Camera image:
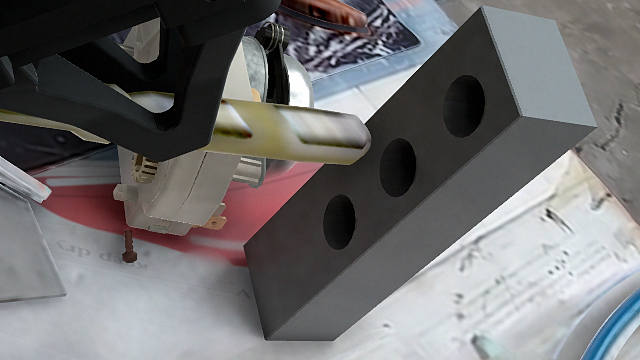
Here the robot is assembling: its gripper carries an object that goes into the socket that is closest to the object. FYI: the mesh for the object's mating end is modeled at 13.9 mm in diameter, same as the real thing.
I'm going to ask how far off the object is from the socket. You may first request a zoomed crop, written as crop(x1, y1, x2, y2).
crop(200, 20, 450, 270)
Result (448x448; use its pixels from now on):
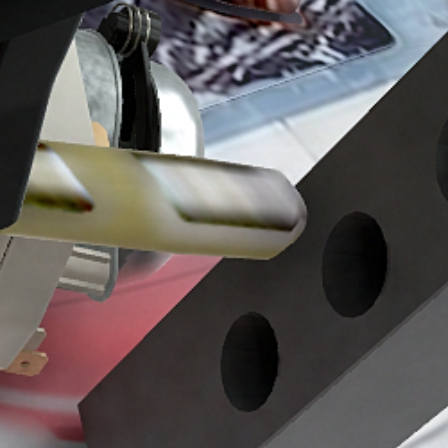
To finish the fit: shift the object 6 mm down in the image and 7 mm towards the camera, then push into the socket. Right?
Yes. It's already straight, so go ahead.
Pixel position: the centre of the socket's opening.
x=353, y=264
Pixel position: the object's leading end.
x=296, y=217
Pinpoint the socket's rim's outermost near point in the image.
x=386, y=269
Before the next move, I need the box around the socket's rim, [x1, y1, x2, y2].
[321, 211, 387, 317]
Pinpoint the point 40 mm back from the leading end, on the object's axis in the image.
x=65, y=192
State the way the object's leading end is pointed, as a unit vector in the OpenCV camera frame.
[0.84, 0.07, 0.54]
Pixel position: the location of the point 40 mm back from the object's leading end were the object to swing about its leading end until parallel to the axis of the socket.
x=68, y=189
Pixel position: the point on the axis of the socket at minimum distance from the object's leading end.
x=318, y=260
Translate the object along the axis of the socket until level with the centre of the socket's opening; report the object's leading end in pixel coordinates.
x=331, y=221
